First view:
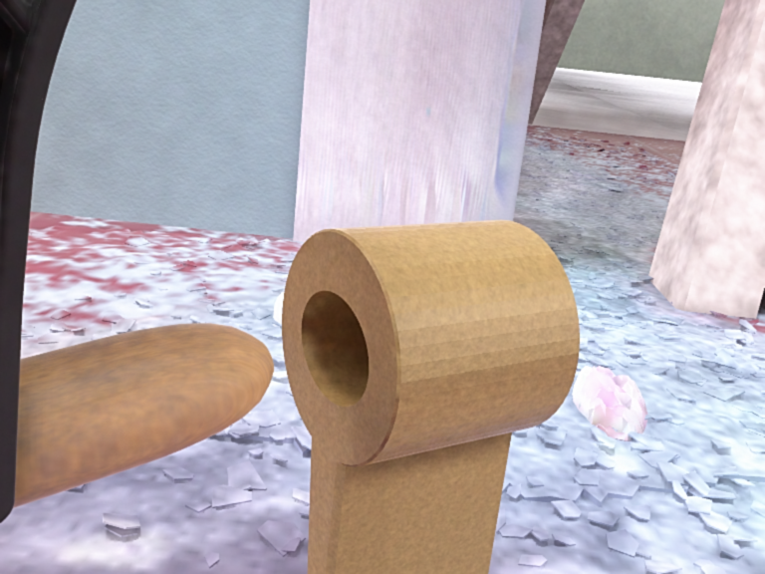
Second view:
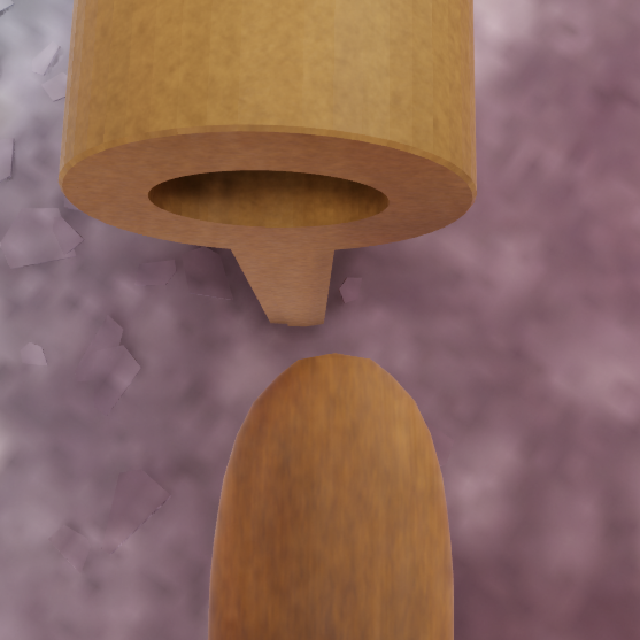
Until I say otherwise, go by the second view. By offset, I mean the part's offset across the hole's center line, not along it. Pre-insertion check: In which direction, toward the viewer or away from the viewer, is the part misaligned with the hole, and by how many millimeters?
Toward the viewer, 4 mm
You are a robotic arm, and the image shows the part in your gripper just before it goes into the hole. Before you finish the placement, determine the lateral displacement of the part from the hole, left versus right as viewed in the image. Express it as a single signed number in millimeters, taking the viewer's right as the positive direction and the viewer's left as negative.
+9 mm
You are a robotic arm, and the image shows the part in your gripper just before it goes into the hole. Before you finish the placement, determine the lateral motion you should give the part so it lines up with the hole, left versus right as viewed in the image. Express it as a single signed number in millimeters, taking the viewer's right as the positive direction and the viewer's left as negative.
-9 mm
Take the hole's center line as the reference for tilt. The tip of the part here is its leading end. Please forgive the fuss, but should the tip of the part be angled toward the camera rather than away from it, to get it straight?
No
